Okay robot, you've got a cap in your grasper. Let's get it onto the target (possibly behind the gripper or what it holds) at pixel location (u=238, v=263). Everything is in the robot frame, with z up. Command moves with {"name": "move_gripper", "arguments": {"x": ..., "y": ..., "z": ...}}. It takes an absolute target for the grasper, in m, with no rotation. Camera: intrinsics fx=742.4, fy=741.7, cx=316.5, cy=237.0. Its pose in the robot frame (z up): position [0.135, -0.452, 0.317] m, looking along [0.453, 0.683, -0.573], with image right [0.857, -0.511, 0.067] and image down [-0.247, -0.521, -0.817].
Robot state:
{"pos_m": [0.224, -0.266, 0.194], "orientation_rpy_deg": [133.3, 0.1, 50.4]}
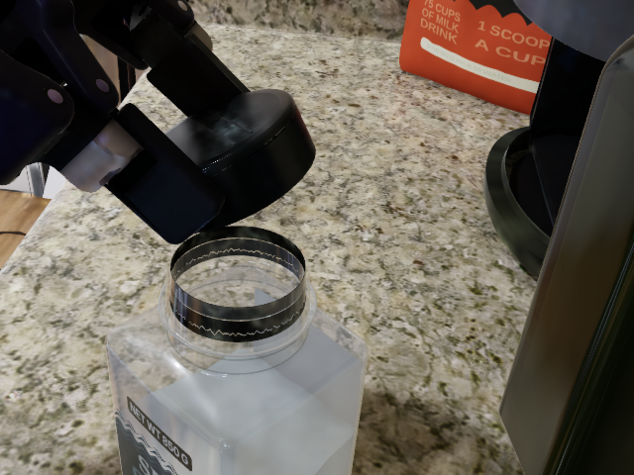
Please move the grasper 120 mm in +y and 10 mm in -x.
{"name": "move_gripper", "arguments": {"x": 0.214, "y": -0.146, "z": 0.194}}
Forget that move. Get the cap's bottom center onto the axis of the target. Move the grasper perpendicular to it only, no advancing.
{"name": "move_gripper", "arguments": {"x": 0.223, "y": -0.268, "z": 0.194}}
